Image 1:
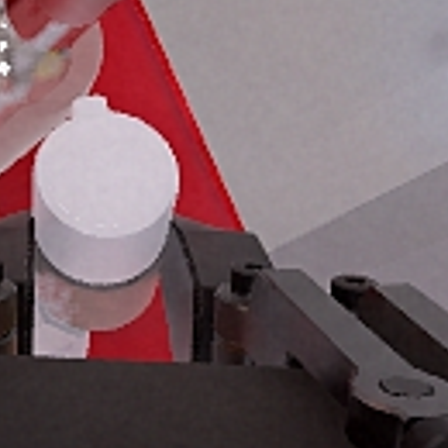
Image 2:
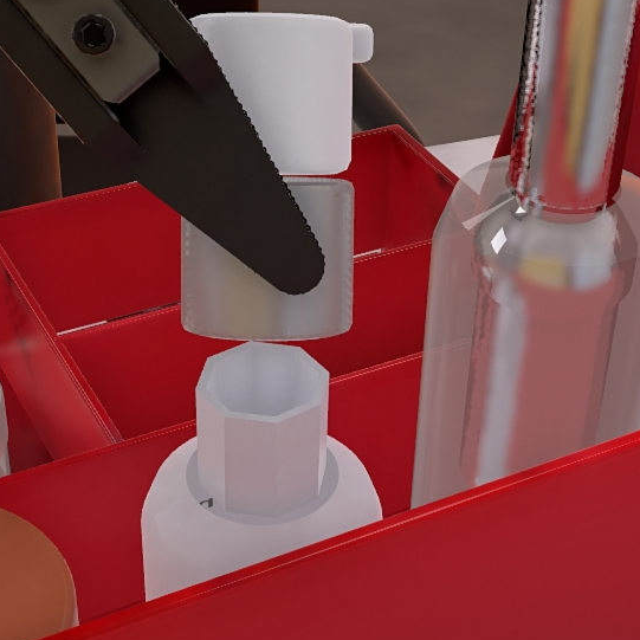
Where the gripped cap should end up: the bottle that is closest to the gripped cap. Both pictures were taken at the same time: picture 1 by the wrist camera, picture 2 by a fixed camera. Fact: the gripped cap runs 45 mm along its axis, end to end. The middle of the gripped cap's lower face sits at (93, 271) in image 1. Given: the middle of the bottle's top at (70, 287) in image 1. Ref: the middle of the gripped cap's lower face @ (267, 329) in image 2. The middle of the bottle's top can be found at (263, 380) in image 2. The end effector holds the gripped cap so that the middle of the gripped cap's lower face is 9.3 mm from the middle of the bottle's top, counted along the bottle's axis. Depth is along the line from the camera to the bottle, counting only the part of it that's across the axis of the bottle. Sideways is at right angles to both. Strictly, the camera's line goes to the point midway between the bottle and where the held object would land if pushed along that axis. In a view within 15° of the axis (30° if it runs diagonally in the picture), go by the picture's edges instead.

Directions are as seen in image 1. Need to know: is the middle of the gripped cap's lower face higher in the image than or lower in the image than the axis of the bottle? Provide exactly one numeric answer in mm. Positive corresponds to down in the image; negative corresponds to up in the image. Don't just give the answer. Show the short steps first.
Leading end at (93, 271), bottle at (70, 287)
Gap along the axis ≈ 9.3 mm
Pushed straight on, it lands at (69, 285)
Its miss has a component of 2.9 px up in the image
Scale that way ≈ 5.05 px/mm
Offset = 2.9 / 5.05 = 0.6 mm
Final answer: -0.6

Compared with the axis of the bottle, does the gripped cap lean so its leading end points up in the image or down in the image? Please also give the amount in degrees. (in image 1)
down, 16°

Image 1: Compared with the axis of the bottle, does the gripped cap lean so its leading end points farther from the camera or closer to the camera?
farther
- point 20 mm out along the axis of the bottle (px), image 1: (123, 256)
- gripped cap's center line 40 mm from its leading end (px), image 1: (104, 183)
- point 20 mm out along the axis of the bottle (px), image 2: (263, 269)
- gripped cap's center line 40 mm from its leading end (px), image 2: (268, 53)
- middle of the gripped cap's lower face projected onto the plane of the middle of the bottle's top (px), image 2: (266, 379)

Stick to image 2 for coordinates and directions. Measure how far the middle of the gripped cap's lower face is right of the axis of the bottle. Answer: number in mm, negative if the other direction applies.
0.5

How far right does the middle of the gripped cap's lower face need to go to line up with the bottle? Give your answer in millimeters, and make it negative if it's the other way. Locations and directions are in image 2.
-0.5

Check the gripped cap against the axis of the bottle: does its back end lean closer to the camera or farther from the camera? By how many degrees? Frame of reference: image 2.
farther, 28°

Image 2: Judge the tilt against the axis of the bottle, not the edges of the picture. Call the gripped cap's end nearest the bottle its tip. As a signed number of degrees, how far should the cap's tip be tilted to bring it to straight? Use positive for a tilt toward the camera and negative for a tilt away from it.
-28°
